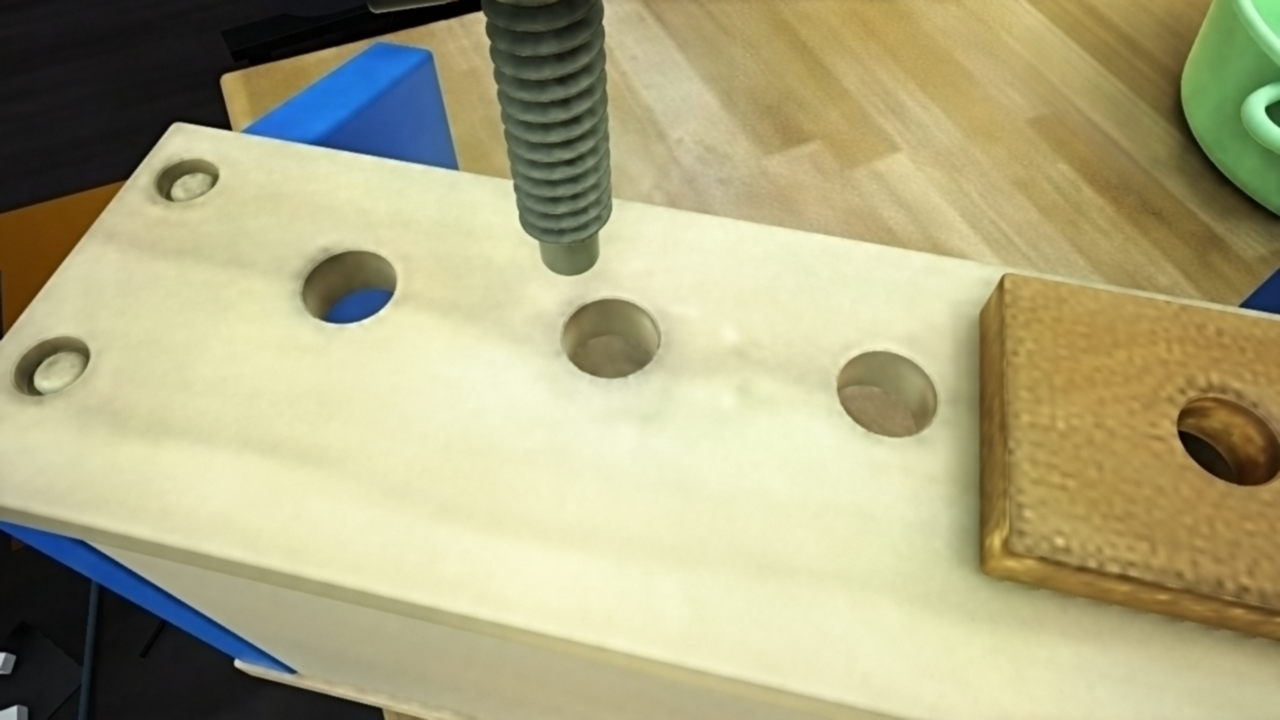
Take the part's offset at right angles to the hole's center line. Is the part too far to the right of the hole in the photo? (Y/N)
N
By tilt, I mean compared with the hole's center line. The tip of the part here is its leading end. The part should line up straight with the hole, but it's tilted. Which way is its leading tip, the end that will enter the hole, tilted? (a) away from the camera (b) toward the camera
b
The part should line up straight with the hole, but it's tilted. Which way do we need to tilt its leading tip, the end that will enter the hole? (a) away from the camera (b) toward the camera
a
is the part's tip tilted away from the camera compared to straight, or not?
no
